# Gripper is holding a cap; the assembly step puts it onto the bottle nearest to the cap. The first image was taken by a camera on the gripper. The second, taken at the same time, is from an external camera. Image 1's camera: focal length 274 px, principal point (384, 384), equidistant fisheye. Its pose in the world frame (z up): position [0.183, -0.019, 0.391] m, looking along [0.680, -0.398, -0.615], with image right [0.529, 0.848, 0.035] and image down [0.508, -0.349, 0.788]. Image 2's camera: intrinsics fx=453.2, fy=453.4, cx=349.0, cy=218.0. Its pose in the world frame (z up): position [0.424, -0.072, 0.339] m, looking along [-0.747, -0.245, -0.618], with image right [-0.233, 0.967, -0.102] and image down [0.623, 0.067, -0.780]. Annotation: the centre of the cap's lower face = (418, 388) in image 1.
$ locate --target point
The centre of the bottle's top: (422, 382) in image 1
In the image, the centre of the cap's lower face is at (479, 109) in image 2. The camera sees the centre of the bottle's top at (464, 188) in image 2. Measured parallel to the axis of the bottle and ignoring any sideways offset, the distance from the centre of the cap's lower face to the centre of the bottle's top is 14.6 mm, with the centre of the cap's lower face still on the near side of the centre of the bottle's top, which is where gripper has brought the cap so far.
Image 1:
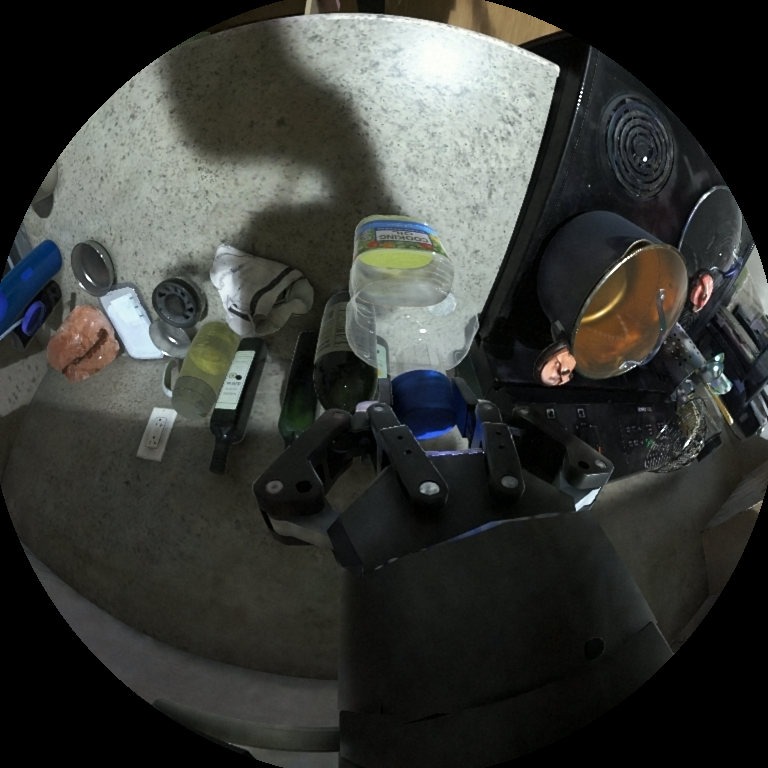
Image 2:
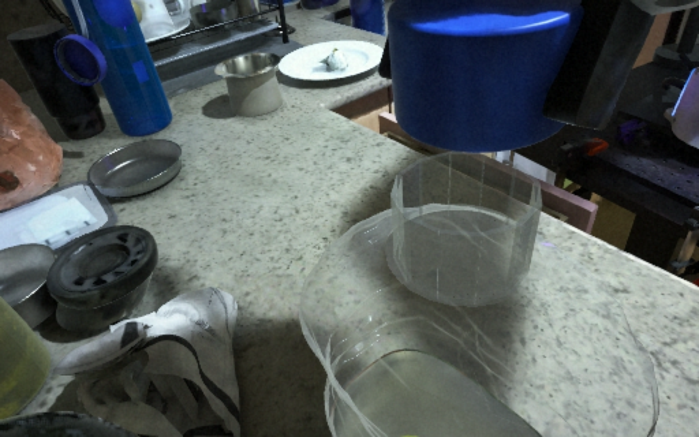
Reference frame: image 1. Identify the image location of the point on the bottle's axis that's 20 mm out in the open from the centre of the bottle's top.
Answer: (425, 406)

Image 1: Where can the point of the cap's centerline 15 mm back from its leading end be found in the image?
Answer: (421, 409)

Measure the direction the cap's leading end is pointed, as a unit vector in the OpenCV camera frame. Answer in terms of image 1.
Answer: [-0.03, -0.81, 0.58]

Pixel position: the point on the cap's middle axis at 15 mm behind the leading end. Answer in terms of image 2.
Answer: (482, 49)

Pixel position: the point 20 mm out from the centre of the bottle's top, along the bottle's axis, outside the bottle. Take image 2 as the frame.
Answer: (469, 113)

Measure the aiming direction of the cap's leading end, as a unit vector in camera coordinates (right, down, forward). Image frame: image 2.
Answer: [0.14, 0.76, 0.64]

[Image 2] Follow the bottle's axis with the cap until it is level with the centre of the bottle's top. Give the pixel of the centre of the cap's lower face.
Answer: (475, 160)

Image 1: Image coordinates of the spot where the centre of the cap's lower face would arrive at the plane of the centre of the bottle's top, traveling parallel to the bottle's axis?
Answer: (416, 371)

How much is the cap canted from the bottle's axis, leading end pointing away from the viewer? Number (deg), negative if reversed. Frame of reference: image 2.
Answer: 2

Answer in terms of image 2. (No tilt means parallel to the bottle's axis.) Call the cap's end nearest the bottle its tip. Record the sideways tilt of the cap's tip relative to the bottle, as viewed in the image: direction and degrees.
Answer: Right, 2°

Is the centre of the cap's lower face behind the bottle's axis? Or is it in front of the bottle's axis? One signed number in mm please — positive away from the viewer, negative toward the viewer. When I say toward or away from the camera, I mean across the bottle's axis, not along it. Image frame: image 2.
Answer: 14

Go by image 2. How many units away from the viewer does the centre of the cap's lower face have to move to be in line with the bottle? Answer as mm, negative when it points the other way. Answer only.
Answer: -14

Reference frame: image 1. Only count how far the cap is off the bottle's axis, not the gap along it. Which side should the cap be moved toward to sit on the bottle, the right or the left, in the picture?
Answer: right

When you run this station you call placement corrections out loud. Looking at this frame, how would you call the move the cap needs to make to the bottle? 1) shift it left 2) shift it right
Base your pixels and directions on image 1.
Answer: 2
